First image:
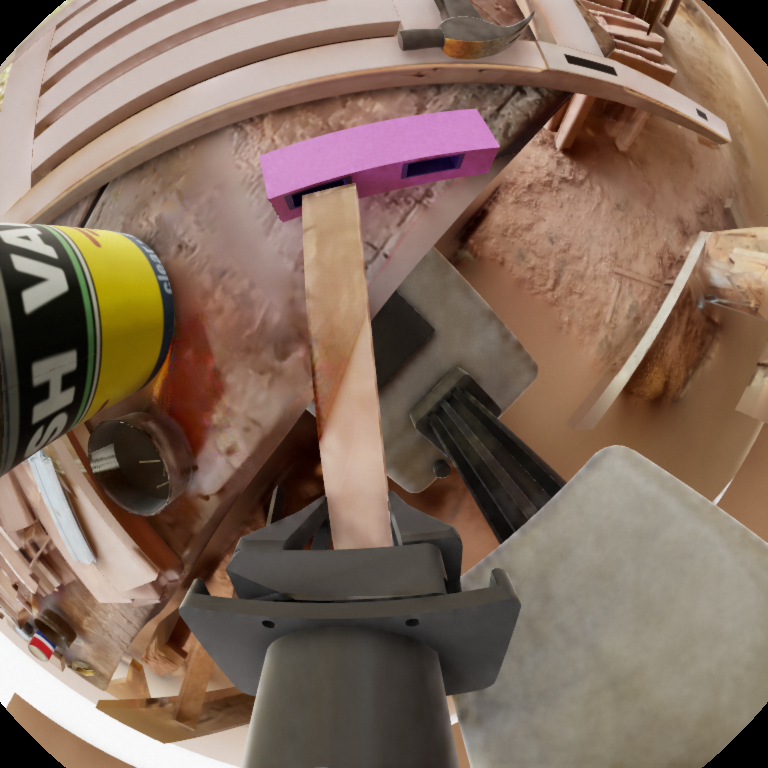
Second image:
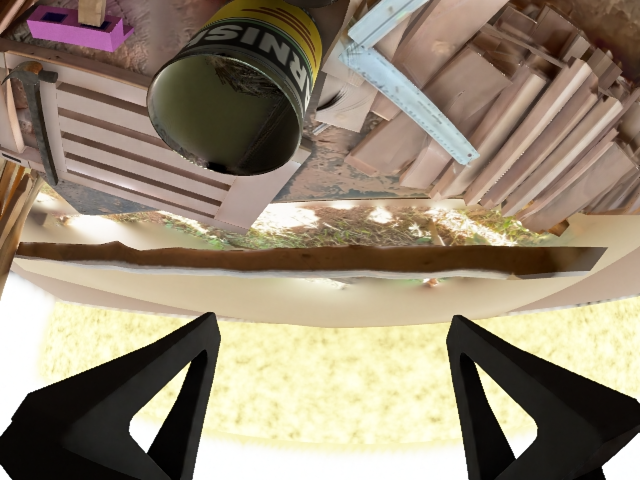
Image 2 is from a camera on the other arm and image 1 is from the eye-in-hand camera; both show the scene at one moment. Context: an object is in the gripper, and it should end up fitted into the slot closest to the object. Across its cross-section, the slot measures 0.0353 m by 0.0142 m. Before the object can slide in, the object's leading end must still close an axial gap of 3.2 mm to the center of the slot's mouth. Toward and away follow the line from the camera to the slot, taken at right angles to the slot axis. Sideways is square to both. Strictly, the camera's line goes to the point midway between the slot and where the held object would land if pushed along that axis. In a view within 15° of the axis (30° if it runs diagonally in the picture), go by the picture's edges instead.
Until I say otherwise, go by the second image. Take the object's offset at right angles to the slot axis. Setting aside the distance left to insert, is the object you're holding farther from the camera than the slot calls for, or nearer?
Farther
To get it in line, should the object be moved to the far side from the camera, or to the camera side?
To the camera side, 3.5 mm.
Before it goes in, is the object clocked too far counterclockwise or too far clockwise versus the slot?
counterclockwise
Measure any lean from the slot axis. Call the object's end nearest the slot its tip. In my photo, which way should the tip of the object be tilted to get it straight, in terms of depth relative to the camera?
Toward the camera
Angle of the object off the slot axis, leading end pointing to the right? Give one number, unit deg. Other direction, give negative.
-8
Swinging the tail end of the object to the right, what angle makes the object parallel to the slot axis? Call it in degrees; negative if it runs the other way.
-8
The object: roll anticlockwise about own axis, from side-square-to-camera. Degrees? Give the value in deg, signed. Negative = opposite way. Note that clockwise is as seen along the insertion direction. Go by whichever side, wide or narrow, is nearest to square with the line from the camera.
-26
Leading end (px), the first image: (330, 193)
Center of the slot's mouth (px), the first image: (319, 193)
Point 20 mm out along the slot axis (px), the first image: (326, 218)
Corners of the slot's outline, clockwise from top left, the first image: (289, 196), (345, 178), (347, 191), (294, 207)
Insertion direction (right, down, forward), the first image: [-0.29, -0.96, 0.04]
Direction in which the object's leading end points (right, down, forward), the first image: [-0.11, -0.99, 0.05]
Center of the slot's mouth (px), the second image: (95, 23)
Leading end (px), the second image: (91, 21)
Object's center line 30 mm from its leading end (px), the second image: (91, 6)
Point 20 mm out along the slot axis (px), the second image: (94, 13)
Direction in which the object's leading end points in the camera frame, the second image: [-0.58, 0.08, 0.81]
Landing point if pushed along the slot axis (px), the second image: (91, 23)
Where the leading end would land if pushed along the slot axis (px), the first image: (329, 189)
